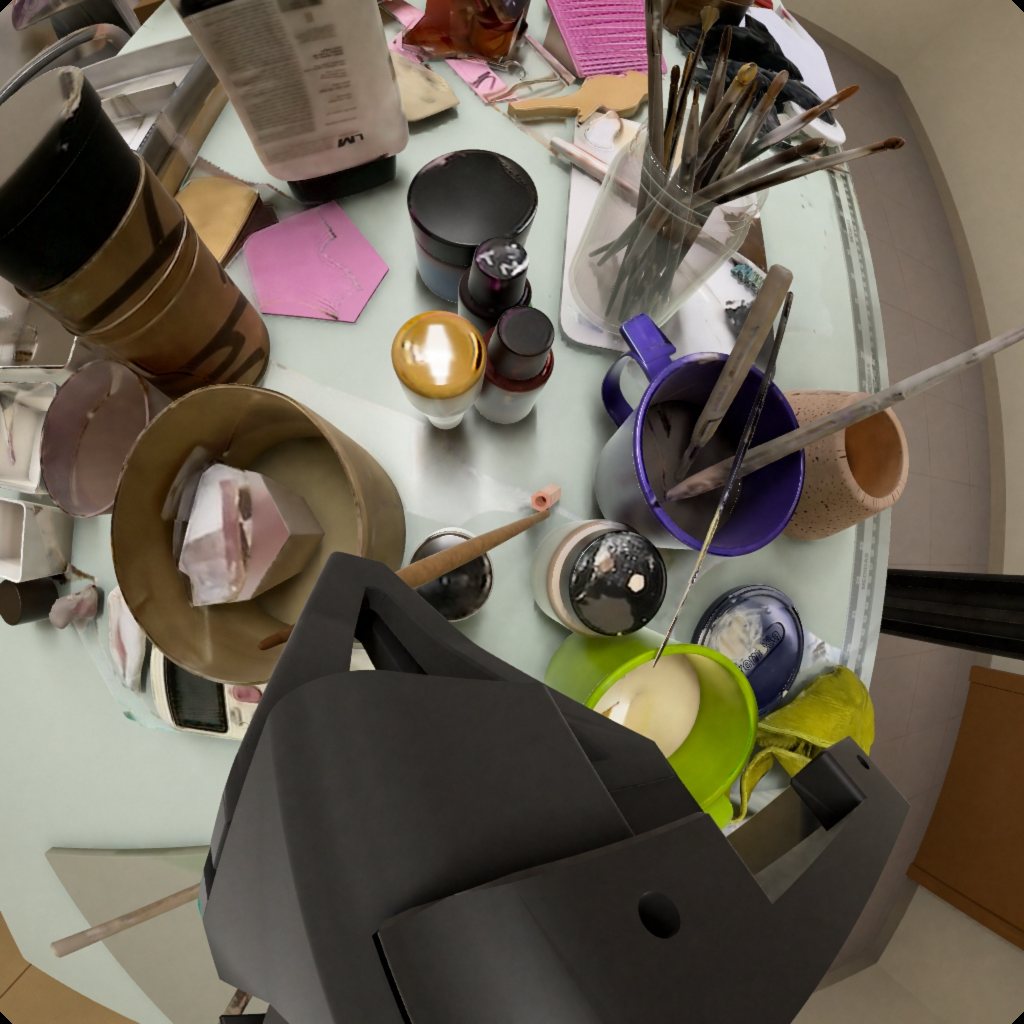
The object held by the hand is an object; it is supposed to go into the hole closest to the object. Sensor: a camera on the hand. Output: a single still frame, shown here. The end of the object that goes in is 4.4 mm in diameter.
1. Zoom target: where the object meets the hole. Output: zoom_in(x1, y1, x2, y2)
zoom_in(510, 460, 610, 560)
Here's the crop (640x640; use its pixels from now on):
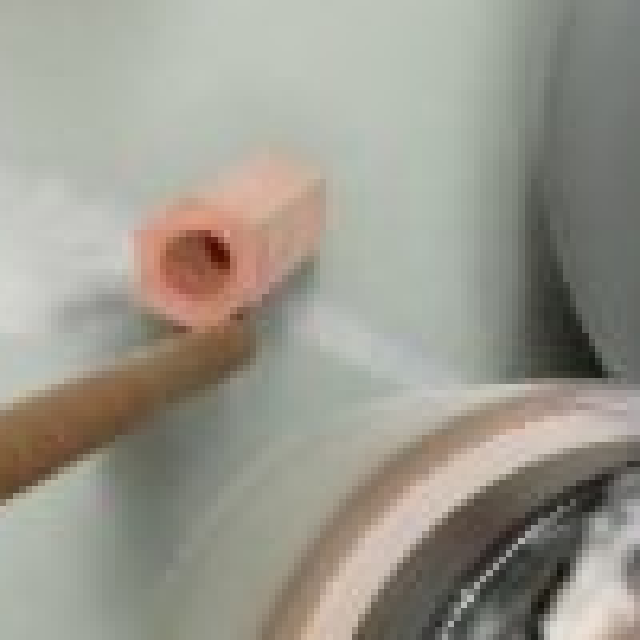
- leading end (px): (239, 341)
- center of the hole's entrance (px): (196, 265)
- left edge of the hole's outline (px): (161, 264)
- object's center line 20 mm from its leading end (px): (147, 384)
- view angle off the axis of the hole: 12 degrees
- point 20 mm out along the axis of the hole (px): (147, 300)
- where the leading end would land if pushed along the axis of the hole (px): (242, 338)

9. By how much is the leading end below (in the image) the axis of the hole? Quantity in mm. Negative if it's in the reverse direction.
5.3

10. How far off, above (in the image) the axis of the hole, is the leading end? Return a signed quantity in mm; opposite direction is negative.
-5.3

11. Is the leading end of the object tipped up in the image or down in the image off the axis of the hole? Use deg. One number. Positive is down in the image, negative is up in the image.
-1

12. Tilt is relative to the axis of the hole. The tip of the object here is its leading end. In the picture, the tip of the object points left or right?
right

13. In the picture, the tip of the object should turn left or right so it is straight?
left
